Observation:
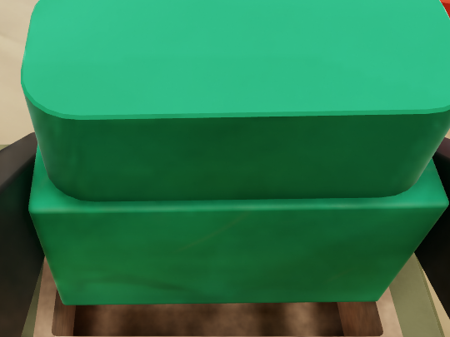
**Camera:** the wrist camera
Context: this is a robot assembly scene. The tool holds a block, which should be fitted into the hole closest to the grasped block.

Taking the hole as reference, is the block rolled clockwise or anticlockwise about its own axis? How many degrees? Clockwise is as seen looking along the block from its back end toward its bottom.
Anticlockwise, 1 deg
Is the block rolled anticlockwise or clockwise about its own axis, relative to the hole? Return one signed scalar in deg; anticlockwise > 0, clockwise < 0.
1
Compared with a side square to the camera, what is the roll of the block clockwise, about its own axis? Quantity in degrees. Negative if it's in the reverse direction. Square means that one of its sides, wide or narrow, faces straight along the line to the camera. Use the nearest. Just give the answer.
-11
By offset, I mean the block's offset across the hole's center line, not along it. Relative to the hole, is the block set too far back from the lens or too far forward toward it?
Too far back from the lens, 0.8 mm.
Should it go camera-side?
Yes.
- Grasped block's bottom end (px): (214,231)
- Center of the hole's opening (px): (210,254)
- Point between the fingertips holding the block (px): (212,155)
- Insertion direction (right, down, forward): [0.03, 0.68, 0.73]
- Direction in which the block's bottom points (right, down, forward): [0.02, 0.65, 0.76]
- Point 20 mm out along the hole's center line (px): (215,206)
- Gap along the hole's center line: 9.0 mm
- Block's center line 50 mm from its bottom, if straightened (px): (230,64)
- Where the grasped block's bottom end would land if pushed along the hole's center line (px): (212,251)
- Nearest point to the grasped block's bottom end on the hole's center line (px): (212,234)
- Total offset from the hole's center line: 0.8 mm
